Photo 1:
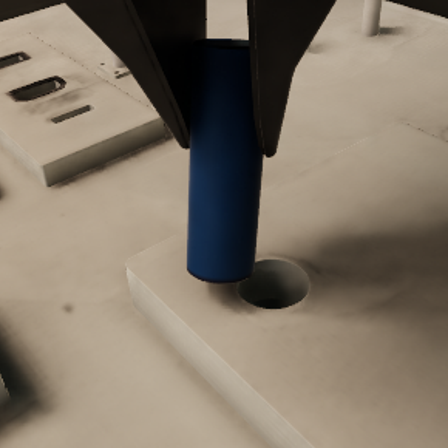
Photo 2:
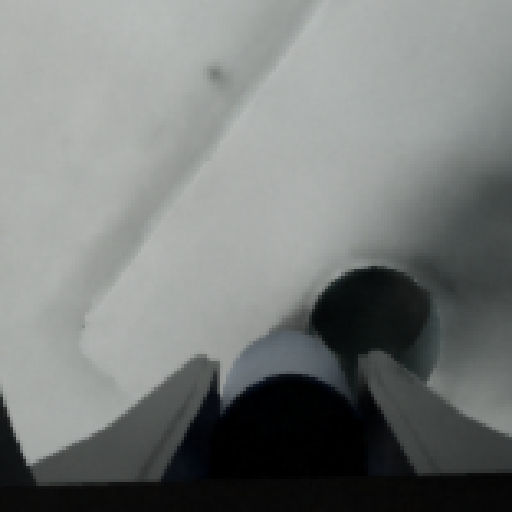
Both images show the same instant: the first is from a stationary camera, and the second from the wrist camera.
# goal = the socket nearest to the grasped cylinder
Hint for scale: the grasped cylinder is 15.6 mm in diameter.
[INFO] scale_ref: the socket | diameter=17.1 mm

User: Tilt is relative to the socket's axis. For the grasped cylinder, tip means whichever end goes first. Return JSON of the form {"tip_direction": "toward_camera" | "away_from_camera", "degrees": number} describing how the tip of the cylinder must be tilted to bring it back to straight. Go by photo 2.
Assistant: {"tip_direction": "toward_camera", "degrees": 16.9}

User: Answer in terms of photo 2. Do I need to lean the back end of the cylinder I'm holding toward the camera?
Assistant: No.

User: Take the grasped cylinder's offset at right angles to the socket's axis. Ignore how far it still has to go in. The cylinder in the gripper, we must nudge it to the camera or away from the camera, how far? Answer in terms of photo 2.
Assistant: To the camera, 4 mm.

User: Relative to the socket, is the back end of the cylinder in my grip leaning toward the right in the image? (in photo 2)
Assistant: Yes

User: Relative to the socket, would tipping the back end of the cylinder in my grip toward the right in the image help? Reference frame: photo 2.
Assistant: No

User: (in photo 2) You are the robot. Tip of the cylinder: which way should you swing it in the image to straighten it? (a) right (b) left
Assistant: a

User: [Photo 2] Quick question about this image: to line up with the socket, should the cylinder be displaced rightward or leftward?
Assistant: It should be displaced rightward.

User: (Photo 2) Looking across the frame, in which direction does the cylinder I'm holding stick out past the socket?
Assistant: To the left.

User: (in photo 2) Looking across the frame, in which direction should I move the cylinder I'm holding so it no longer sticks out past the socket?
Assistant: To the right.
